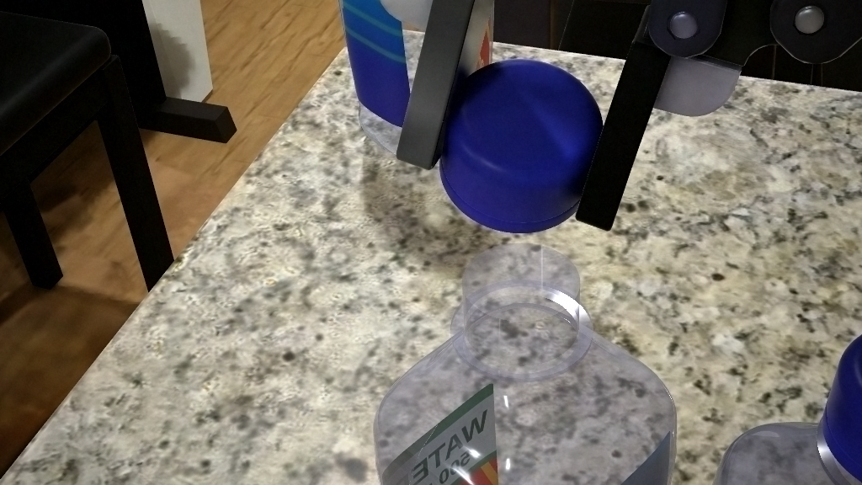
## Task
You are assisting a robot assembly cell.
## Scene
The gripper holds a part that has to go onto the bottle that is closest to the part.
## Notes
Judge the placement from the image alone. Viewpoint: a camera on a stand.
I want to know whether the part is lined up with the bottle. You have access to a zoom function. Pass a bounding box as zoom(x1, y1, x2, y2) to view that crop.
zoom(290, 0, 680, 390)
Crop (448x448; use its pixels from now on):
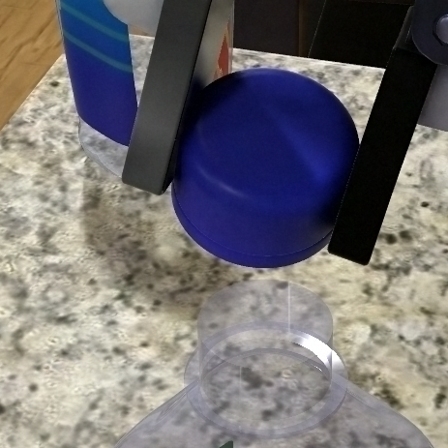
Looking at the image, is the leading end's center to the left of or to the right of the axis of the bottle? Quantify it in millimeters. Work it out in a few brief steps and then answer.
Leading end at (258, 194), bottle at (264, 321)
Gap along the axis ≈ 29.3 mm
Pushed straight on, it lands at (259, 318)
Its miss has a component of 5.7 px left
Scale that way ≈ 5.28 px/mm
Offset = 5.7 / 5.28 = 1.1 mm
So: Left, 1.1 mm
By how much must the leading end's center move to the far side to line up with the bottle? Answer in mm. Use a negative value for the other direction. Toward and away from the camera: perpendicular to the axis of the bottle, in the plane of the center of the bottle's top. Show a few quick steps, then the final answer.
Leading end at (258, 194), bottle at (264, 321)
Gap along the axis ≈ 29.3 mm
Pushed straight on, it lands at (259, 318)
Its miss has a component of 3.8 px to the far side
Scale that way ≈ 3.56 px/mm
Offset = 3.8 / 3.56 = 1.1 mm
So: -1.1
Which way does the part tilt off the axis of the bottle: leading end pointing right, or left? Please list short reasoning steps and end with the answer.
Leading end at (258, 194)
10 mm back along its center line: (265, 160)
If it were straight, that would be at (257, 147)
The difference has a component of 8.2 px right
At about 5.92 px/mm, that's 8.2 / 5.92 = 1.4 mm
Its back end leans asin(1.4 / 10) = 8° that way, so its leading end points left
So: Left
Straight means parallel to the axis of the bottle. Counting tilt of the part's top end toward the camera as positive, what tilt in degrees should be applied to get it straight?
-18°
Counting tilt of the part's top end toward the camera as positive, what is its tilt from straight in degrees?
18°
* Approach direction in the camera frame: [0.06, 0.76, 0.65]
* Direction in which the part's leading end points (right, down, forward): [-0.07, 0.52, 0.85]
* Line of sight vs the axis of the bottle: 47°
